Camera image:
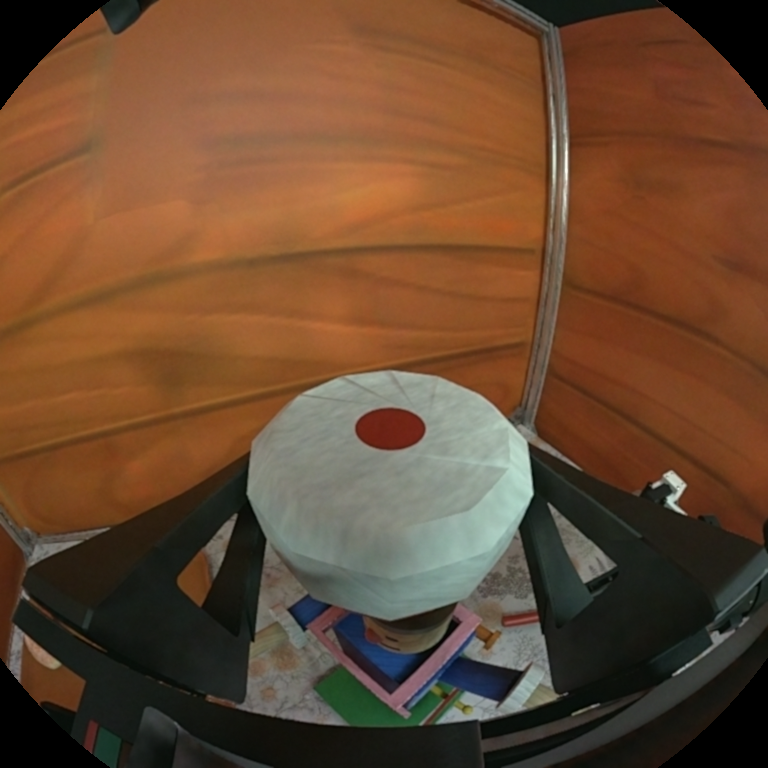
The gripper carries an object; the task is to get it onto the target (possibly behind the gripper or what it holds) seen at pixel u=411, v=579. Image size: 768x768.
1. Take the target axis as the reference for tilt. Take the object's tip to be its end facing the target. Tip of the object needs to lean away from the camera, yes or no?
No
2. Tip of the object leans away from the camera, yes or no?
Yes
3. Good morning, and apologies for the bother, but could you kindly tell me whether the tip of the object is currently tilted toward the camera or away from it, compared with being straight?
Away
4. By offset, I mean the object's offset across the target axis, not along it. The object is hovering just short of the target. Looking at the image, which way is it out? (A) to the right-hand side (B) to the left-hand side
B
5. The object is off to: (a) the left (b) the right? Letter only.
a
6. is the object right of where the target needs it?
no
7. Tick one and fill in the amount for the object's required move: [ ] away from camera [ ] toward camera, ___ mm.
Away from camera, 1.1 mm
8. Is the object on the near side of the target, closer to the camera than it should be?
Yes
